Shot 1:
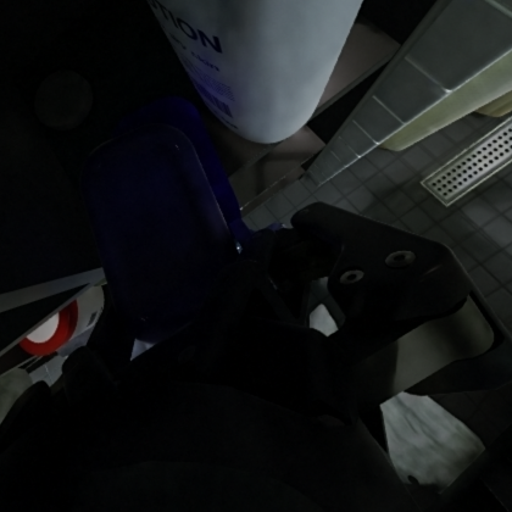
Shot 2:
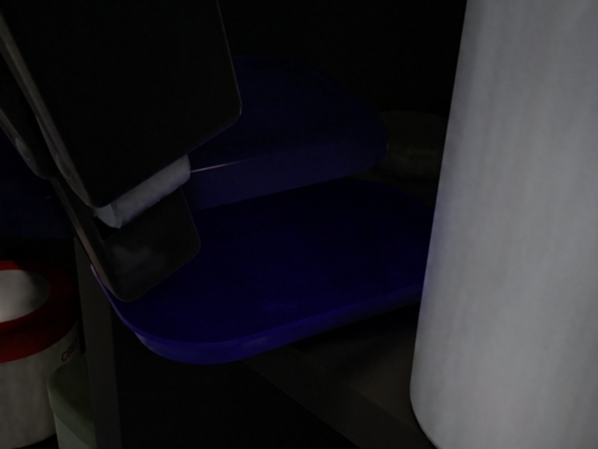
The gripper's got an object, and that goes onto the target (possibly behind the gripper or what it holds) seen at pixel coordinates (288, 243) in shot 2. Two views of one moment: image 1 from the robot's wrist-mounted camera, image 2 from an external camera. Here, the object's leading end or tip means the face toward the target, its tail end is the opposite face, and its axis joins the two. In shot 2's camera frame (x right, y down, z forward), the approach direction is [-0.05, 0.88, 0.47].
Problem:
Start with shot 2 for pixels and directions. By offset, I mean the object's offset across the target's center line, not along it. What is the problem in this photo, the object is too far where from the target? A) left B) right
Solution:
A

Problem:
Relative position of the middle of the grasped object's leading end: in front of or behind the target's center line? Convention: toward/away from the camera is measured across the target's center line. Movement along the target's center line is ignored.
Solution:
in front

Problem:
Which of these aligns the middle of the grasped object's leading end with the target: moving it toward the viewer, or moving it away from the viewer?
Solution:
away

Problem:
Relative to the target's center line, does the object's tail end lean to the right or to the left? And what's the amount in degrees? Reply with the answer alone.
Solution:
1 degree right

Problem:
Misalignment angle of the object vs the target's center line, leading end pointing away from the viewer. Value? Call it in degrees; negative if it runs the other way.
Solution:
6

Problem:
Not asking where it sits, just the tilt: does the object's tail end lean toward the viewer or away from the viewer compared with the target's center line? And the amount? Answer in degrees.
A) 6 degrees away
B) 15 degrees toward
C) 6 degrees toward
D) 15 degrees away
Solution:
C
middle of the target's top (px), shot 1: [169, 176]
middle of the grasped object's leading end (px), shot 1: [156, 226]
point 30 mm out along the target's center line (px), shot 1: [153, 169]
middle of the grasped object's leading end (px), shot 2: [177, 136]
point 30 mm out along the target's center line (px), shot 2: [293, 150]
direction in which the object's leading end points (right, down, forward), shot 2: [-0.08, 0.83, 0.56]
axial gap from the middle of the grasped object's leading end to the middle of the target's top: 35.9 mm
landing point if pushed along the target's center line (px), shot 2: [181, 253]
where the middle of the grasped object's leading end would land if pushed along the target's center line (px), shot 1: [175, 225]

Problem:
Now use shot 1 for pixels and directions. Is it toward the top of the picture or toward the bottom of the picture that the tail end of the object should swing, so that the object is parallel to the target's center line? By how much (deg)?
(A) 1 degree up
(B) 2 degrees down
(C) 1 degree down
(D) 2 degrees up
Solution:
B

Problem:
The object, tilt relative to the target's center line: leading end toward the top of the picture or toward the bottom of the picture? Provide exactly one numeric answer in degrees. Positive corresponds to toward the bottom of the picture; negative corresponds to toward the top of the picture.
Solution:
2
